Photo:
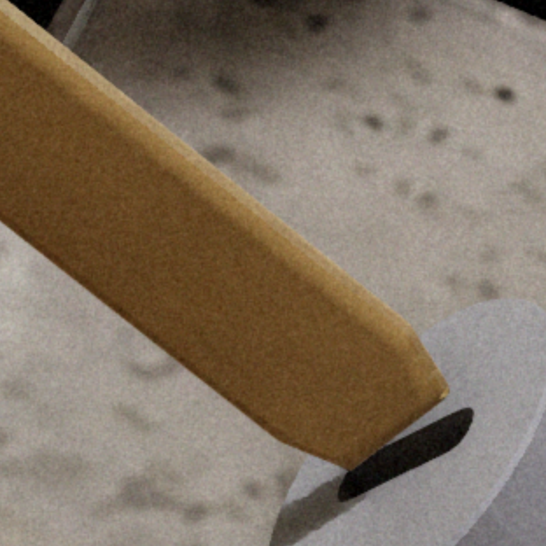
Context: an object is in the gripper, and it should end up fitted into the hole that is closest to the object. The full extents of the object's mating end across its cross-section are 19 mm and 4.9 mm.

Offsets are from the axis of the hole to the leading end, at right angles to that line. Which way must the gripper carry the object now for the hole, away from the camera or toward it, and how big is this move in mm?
Away from the camera, 1.9 mm.
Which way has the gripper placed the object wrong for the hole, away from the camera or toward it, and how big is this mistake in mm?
Toward the camera, 1.9 mm.
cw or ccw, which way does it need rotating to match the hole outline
cw
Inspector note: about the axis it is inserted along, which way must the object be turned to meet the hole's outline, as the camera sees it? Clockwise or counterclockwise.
clockwise
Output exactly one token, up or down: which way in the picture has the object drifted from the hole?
up
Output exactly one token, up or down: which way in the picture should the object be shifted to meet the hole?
down
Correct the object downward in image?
Yes
